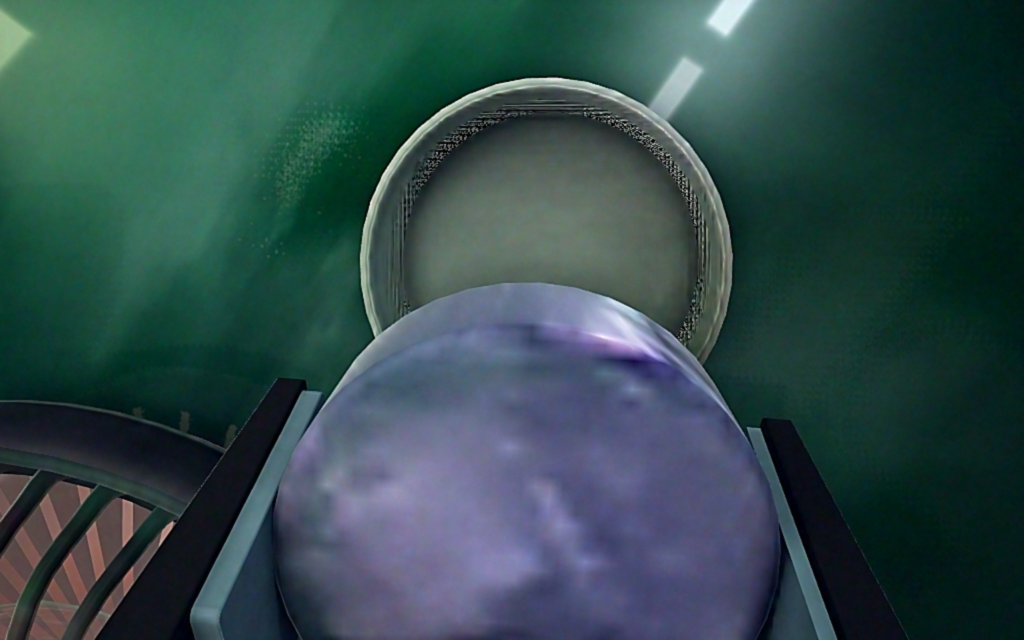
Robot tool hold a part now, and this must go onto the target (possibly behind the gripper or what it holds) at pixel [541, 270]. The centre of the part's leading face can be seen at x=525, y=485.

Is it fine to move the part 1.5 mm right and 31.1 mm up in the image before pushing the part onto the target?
No. Swing the part's rear end 4° left and 10° up in the image, pivoting on its leading end. Then make that move, and guide it straight on.
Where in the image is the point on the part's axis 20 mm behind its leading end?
x=522, y=572
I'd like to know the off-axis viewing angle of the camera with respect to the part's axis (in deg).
31°
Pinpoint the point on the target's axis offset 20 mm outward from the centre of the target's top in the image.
x=531, y=281
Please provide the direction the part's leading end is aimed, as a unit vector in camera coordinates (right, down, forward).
[0.04, -0.31, 0.95]
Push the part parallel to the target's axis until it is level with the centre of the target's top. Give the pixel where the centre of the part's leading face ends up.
x=531, y=462
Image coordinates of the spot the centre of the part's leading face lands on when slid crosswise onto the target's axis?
x=536, y=275
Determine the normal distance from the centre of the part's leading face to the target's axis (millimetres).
31.1 mm
